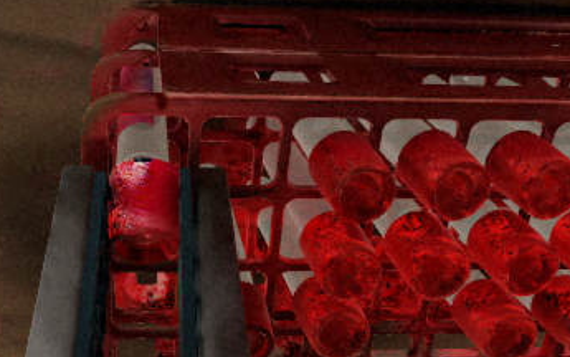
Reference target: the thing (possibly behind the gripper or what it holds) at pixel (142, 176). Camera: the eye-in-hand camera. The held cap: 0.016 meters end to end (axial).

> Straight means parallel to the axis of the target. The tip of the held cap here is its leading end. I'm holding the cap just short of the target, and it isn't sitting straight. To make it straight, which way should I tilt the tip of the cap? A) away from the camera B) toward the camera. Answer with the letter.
A

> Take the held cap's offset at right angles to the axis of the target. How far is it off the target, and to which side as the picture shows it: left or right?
0.7 mm to the right

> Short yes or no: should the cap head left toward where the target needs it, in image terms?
Yes

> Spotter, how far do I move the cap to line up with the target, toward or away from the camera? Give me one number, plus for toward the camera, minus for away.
-2.2 mm
